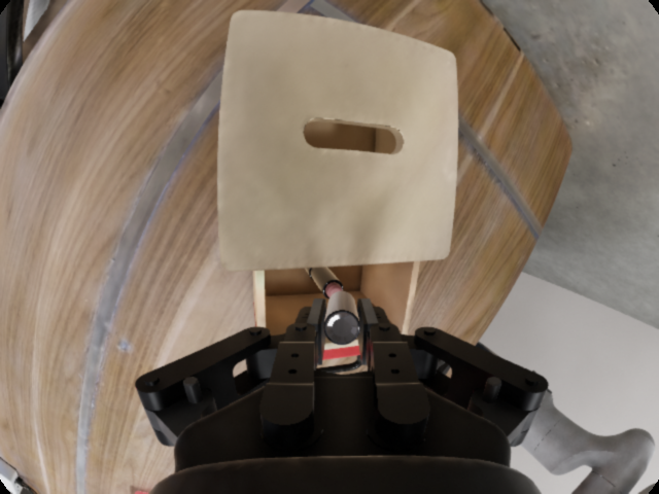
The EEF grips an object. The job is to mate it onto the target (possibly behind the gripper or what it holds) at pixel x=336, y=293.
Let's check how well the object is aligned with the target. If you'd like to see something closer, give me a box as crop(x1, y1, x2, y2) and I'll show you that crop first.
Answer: crop(290, 250, 400, 360)
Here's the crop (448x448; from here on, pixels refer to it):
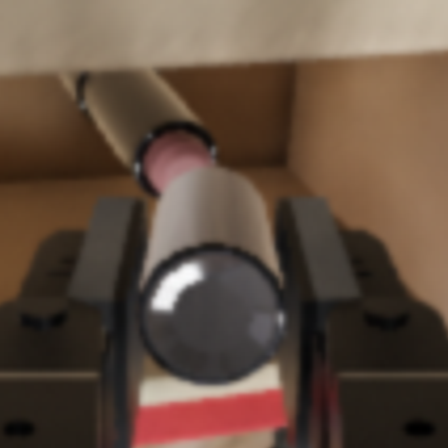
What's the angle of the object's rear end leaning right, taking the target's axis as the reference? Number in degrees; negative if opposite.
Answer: -17.7
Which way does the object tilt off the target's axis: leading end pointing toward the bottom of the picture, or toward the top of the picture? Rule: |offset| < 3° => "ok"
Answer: Down
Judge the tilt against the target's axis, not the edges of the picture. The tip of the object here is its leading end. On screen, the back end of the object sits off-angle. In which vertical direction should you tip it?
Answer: Down
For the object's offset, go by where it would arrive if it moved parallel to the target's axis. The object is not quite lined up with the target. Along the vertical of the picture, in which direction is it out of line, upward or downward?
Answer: Downward
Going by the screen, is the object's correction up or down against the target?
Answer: The correction is up on the screen.
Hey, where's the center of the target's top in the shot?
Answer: x=187, y=176
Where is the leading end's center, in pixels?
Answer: x=210, y=220
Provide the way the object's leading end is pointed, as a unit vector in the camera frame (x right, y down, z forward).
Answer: [0.04, 0.00, 1.00]
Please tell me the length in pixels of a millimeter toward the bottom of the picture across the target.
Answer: 5.2
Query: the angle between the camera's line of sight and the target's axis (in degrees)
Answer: 29.2°
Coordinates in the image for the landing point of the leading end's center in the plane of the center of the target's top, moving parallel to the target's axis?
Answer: x=187, y=191
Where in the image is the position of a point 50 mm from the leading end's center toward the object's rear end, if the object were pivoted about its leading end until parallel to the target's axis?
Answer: x=331, y=377
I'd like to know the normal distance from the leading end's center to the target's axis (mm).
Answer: 2.9 mm
